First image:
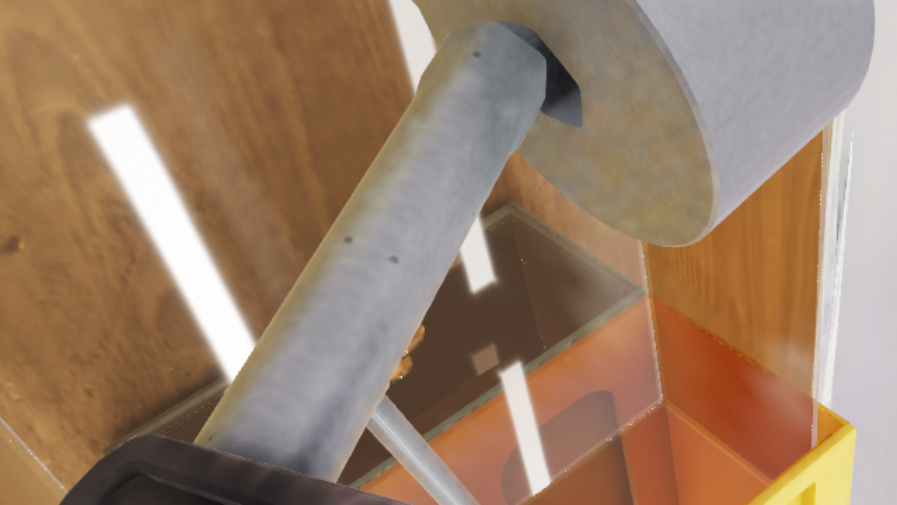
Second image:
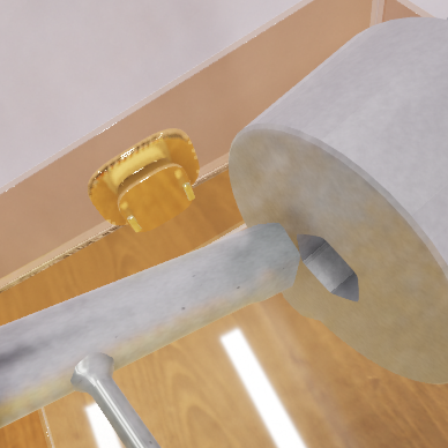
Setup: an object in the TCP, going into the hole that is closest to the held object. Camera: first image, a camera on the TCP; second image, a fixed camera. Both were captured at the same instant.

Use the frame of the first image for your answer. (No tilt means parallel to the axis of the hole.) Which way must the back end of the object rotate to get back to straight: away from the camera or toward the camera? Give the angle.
Away from the camera, 23°
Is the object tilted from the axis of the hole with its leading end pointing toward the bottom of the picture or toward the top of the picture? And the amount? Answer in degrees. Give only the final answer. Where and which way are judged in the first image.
up, 16°
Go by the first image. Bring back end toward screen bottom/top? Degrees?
Toward screen top, 16°
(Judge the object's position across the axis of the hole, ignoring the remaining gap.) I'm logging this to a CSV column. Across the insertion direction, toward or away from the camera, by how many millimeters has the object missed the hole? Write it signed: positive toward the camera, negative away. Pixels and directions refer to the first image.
9
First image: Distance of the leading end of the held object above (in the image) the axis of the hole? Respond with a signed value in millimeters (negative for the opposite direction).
5
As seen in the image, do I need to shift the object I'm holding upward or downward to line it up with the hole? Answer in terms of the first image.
downward
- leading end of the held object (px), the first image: (497, 66)
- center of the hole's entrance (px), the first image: (538, 74)
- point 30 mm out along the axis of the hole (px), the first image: (392, 195)
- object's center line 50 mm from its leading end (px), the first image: (327, 355)
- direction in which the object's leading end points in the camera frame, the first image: [0.42, -0.77, 0.48]
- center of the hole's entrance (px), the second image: (327, 267)
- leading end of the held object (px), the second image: (273, 255)
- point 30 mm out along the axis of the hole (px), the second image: (228, 351)
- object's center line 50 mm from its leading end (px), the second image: (74, 344)
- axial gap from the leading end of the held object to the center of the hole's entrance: 8 mm
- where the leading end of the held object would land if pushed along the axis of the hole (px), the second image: (298, 234)
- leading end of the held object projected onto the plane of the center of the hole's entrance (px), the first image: (536, 34)
